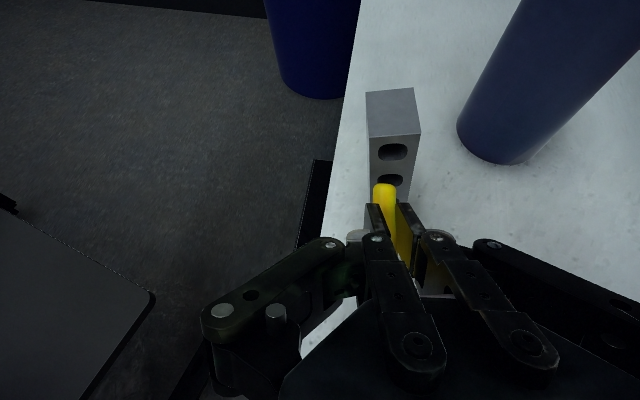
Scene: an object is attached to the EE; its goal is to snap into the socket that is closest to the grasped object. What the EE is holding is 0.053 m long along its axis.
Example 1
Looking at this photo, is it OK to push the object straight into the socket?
Not yet. Tilt the object's rear end 6° to the right and 12° nearer to the camera, pivoting on its leading end. Shift the object 3.2 mm to the right and 6.0 mm further from the camera. Then guide it straight in.
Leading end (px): (384, 185)
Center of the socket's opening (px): (389, 181)
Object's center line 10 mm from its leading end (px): (384, 202)
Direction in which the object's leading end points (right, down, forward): [0.06, -0.96, 0.27]
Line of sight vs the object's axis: 71°
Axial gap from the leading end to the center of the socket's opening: 6.0 mm
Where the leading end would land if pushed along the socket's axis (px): (383, 176)
